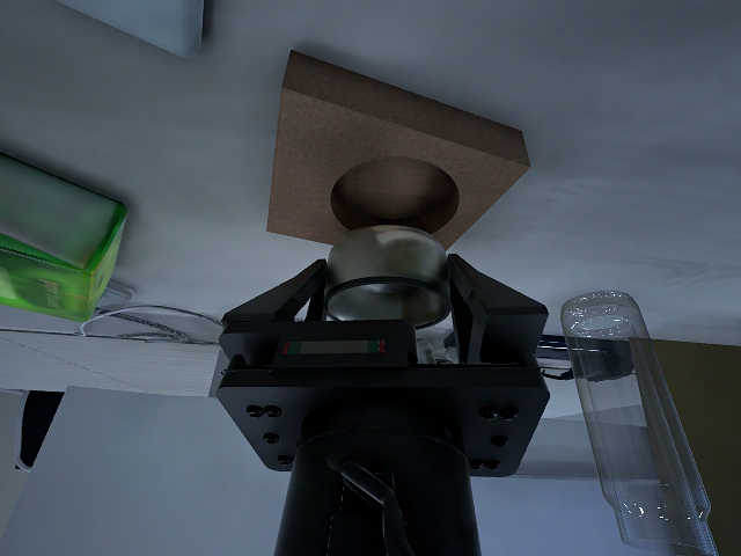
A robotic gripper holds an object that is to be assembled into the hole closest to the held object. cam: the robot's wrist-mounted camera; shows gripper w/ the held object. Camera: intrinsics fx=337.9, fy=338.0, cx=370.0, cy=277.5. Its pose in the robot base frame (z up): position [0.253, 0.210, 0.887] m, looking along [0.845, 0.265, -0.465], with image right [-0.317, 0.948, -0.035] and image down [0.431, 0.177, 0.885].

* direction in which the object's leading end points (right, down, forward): [0.04, -0.88, 0.48]
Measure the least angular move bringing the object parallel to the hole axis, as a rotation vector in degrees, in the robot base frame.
[0, 1, 0]
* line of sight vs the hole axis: 50°
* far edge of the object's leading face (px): (387, 278)
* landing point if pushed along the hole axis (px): (387, 233)
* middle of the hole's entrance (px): (394, 206)
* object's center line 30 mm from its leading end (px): (386, 298)
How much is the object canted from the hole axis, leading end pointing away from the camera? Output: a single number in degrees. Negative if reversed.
+1
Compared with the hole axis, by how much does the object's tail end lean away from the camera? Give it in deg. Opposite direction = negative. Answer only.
-1
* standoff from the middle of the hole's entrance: 15 mm
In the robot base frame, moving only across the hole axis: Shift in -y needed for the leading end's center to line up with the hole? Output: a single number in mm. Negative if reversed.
+6
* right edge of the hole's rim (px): (458, 206)
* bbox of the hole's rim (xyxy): [330, 156, 459, 241]
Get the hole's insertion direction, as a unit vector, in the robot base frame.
[0.00, 0.00, -1.00]
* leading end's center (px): (387, 253)
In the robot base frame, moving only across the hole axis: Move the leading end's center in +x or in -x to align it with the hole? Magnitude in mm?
-x, 26 mm
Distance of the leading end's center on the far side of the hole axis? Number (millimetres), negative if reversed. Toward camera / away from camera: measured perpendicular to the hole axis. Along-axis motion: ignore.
+26
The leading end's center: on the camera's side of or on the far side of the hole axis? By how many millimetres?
far side, 26 mm
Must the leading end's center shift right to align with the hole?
yes
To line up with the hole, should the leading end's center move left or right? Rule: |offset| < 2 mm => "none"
right
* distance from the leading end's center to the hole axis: 26 mm
